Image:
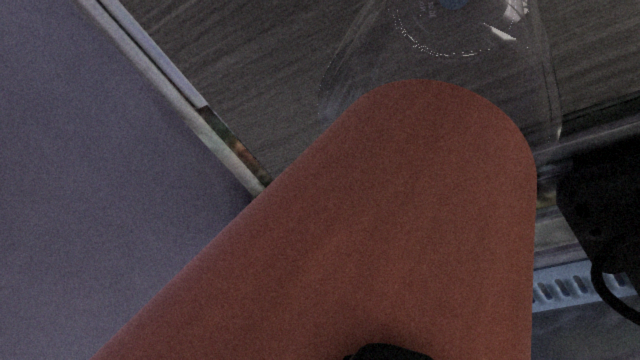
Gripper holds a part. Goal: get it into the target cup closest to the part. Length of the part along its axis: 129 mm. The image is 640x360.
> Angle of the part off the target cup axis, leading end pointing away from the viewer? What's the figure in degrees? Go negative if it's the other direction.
+6
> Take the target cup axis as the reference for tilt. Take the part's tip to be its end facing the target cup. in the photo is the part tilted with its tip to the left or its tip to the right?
right
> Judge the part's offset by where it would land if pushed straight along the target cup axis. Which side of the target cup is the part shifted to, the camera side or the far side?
The camera side, 11 mm.
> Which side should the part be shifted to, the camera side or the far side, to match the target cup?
The far side, 11 mm.
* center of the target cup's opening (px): (434, 122)
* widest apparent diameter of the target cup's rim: 226 px
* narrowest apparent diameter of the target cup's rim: 175 px
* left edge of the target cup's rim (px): (325, 106)
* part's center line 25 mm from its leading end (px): (408, 218)
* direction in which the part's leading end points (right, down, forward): [0.38, -0.58, 0.72]
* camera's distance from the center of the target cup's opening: 22.9 cm
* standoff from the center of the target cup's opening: 34 mm
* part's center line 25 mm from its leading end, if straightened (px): (421, 228)
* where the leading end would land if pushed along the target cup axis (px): (442, 98)
